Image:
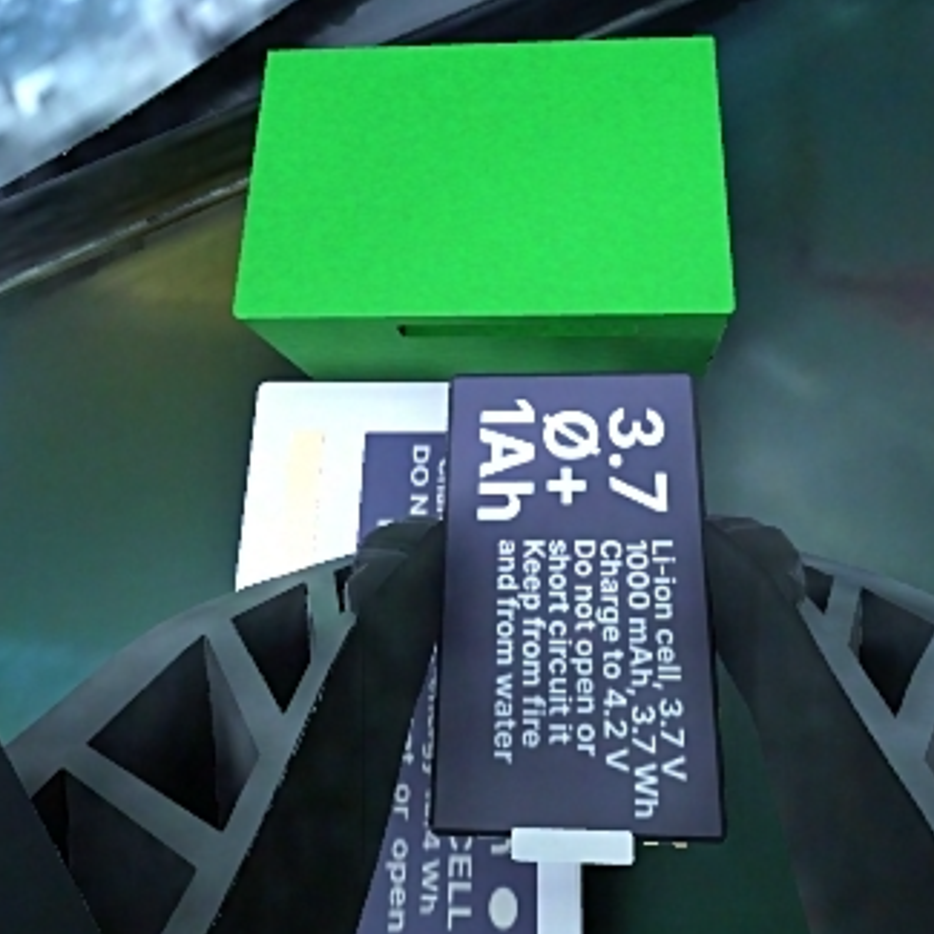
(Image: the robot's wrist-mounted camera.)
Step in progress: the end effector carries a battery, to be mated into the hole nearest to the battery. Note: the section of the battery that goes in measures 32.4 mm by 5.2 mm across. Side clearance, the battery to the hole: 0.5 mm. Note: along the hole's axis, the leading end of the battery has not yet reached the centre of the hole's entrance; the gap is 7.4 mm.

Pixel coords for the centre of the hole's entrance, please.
(516, 330)
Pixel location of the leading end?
(571, 375)
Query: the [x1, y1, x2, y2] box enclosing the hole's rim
[394, 323, 636, 337]
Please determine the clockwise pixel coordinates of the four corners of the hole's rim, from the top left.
(394, 325), (636, 323), (635, 335), (403, 337)
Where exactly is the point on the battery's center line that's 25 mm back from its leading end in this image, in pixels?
(573, 575)
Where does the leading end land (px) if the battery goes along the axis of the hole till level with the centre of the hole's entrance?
(571, 321)
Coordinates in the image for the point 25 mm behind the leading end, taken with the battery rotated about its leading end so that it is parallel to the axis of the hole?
(573, 576)
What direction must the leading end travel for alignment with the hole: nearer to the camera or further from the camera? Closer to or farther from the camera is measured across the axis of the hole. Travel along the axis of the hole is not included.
Further
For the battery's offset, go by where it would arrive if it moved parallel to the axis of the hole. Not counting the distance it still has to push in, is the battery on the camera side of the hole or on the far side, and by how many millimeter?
On the camera side, 4.7 mm.
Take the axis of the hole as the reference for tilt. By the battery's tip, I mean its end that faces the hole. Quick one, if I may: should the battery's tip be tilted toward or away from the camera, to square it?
Toward
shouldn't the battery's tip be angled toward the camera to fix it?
yes
